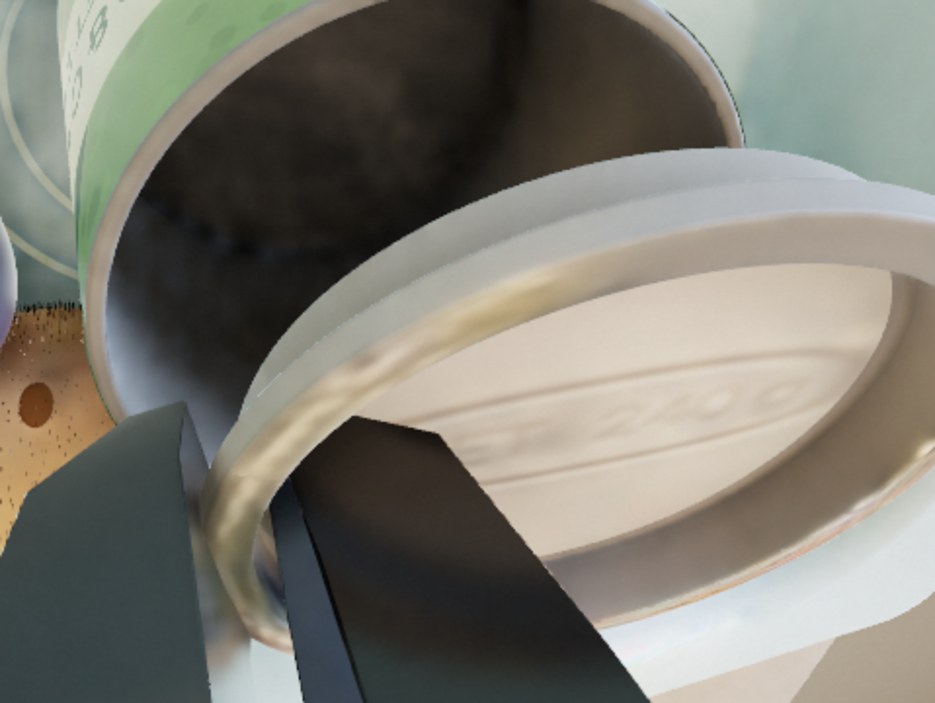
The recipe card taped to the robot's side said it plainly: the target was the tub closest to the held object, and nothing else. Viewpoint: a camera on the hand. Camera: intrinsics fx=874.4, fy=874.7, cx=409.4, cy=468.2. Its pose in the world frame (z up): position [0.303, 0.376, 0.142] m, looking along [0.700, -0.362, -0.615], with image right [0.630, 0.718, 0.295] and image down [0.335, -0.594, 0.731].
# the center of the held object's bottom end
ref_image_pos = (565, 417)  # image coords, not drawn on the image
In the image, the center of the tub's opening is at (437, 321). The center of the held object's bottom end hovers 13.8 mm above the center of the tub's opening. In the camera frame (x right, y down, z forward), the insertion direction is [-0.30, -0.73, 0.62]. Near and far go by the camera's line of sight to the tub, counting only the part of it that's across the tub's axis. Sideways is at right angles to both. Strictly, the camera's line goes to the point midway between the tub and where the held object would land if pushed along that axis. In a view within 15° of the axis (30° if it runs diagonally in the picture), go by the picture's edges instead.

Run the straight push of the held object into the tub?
Not yet. Swing the held object's tail end 8 degrees right and 6 degrees closer to the camera, pivoting on its leading end. Shift the held object 6 mm left and 4 mm closer to the camera. Then push it straight in.

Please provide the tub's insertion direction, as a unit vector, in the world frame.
[0.00, 0.00, -1.00]

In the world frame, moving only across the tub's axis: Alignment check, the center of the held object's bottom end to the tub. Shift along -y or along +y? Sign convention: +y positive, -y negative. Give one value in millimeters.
-5

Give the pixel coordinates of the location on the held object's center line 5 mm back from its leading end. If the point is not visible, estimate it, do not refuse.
(583, 465)

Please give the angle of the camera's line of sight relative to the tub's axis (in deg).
44

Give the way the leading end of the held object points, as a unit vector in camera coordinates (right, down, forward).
[-0.22, -0.84, 0.50]

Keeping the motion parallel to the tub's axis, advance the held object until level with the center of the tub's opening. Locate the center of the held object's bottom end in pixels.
(507, 318)

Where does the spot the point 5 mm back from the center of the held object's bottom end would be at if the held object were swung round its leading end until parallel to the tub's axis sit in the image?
(590, 459)
